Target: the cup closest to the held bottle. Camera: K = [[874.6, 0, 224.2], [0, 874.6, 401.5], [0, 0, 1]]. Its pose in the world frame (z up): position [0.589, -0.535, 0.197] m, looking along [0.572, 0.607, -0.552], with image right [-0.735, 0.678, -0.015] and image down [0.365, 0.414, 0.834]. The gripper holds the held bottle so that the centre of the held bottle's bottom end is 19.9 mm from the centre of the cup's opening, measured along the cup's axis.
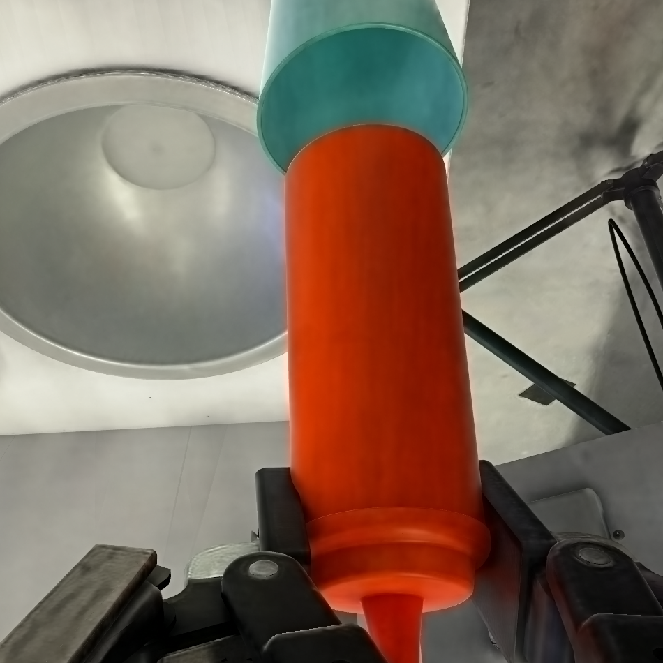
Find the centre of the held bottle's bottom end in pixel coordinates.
(363, 179)
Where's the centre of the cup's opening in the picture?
(361, 119)
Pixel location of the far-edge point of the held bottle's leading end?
(369, 228)
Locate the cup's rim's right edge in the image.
(464, 102)
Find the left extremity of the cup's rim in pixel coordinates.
(262, 135)
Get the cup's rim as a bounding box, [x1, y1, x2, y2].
[260, 29, 463, 193]
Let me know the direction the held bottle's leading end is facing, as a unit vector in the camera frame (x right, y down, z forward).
[0.02, -0.89, 0.45]
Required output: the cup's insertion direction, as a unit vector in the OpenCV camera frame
[0.01, -0.83, 0.55]
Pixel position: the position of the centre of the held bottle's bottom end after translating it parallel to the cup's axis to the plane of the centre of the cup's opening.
(357, 119)
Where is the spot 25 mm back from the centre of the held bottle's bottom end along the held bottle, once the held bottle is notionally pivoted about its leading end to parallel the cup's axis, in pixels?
(372, 264)
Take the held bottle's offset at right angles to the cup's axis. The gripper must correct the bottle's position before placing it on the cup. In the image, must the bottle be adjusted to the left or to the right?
To the right
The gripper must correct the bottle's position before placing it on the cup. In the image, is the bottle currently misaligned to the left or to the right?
To the left
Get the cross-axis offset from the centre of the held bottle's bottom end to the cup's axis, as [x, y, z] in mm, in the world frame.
[-0.7, 0.4, 0.0]
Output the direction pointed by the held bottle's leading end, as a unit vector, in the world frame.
[-0.08, -0.08, -0.99]
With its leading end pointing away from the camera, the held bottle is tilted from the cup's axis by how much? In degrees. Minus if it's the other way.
-6
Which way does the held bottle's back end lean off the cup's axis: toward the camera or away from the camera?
away
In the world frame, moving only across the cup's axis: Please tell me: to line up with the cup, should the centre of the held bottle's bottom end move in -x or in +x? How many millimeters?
-x, 0.7 mm
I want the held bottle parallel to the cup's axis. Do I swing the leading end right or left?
left
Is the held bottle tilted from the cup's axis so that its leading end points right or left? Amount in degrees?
right, 2°
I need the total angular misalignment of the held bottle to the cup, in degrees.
6°
